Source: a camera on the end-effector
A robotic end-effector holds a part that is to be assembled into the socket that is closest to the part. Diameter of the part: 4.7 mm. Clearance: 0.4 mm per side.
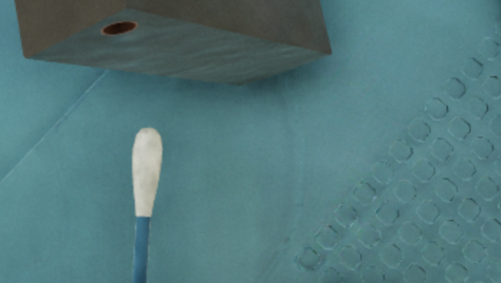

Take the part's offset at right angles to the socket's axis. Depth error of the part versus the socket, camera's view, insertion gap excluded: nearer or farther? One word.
farther
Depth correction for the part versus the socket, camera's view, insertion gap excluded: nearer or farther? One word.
nearer
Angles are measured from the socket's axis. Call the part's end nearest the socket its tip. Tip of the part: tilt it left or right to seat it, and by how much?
Left by 14°
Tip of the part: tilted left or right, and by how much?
Right by 14°
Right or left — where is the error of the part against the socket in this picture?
Right
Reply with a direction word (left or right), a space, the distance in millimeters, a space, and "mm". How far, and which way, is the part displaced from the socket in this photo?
right 1.7 mm
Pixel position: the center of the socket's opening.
(119, 28)
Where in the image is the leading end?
(149, 127)
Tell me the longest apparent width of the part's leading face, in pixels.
25 px
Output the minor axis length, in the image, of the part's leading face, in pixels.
5 px
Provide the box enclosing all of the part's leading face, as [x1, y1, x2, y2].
[136, 124, 161, 130]
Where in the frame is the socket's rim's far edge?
(120, 33)
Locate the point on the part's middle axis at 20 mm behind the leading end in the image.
(141, 251)
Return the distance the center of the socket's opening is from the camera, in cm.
11.7 cm
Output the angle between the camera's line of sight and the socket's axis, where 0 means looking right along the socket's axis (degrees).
71°
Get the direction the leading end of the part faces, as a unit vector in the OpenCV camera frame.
[0.07, -0.98, 0.17]
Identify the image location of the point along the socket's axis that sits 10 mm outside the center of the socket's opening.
(130, 87)
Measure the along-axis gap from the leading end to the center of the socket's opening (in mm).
16.7 mm
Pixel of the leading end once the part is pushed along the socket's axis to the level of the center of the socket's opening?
(130, 30)
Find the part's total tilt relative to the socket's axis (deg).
14°
